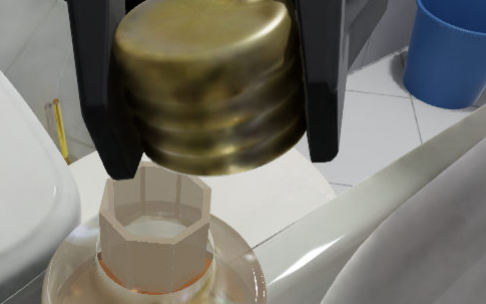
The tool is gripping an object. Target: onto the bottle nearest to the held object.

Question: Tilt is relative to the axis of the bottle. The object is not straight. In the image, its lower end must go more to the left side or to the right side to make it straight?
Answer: left

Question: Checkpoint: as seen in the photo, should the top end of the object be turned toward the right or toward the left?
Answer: right

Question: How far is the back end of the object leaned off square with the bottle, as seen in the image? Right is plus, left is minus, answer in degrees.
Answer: -15°

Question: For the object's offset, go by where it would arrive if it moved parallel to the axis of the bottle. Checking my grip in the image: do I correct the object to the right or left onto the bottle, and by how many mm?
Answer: Left, 10.0 mm

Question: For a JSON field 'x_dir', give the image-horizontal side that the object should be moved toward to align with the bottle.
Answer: left

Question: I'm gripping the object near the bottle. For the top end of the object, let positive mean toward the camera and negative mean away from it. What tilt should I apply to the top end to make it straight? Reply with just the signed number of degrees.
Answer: 4

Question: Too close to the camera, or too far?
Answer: Too close.

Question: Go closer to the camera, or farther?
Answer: Farther.

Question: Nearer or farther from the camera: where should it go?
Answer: farther
